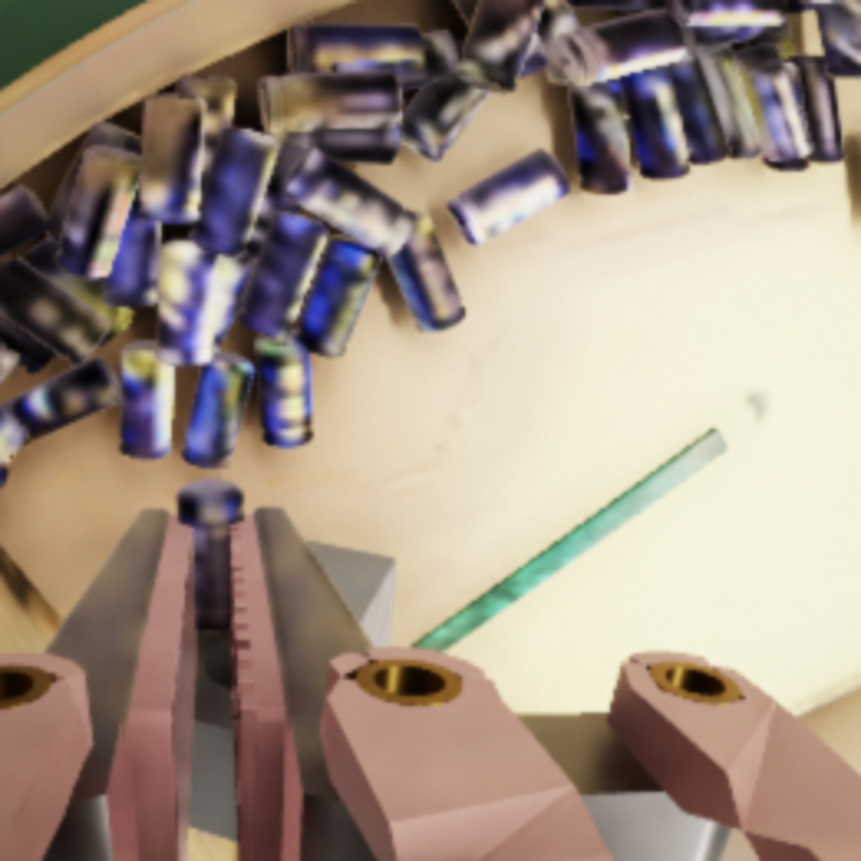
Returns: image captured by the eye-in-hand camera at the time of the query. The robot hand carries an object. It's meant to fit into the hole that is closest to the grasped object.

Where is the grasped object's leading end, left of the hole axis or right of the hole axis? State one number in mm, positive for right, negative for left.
-4.0

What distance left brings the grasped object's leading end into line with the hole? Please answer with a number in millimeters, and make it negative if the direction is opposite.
-4.0

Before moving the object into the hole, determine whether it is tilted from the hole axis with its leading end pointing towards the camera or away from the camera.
towards

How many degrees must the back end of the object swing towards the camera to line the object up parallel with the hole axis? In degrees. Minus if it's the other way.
9

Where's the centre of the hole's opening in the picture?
(246, 661)

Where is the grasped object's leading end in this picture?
(214, 620)

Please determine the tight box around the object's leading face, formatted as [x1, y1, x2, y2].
[183, 606, 245, 635]

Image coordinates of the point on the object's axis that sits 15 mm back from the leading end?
(210, 512)

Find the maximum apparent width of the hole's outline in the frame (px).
88 px

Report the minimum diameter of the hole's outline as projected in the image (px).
54 px

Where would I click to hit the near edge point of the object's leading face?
(214, 635)

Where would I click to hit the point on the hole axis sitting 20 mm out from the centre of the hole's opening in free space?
(241, 533)

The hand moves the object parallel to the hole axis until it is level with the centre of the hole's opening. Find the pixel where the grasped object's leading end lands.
(217, 663)

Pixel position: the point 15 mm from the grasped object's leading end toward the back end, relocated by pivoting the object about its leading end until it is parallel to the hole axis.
(207, 520)

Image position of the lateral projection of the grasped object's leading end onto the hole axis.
(244, 619)
